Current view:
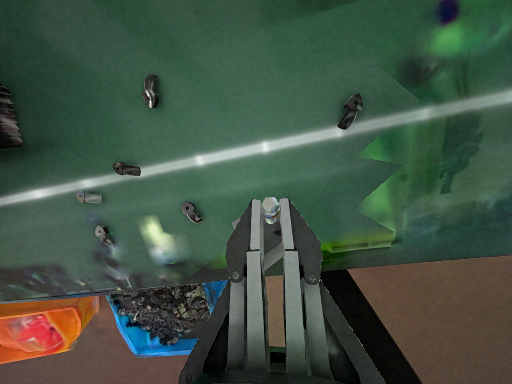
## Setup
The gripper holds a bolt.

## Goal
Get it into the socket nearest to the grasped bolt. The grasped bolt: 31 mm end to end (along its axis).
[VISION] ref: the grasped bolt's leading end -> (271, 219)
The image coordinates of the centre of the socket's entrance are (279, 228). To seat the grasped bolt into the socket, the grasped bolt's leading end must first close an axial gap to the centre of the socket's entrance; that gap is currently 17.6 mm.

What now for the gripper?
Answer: Tilt the bolt's rear end 11° away from the viewer, pivoting on its leading end. Shift the bolt 0.80 cm to the right. Then slide it straight in.

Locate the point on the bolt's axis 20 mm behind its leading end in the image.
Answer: (270, 210)

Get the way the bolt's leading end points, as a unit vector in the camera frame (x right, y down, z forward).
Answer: [0.10, 0.52, 0.85]

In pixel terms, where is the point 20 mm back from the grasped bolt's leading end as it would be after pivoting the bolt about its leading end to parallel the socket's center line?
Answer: (270, 206)

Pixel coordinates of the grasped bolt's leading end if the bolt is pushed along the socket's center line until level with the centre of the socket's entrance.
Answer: (271, 228)
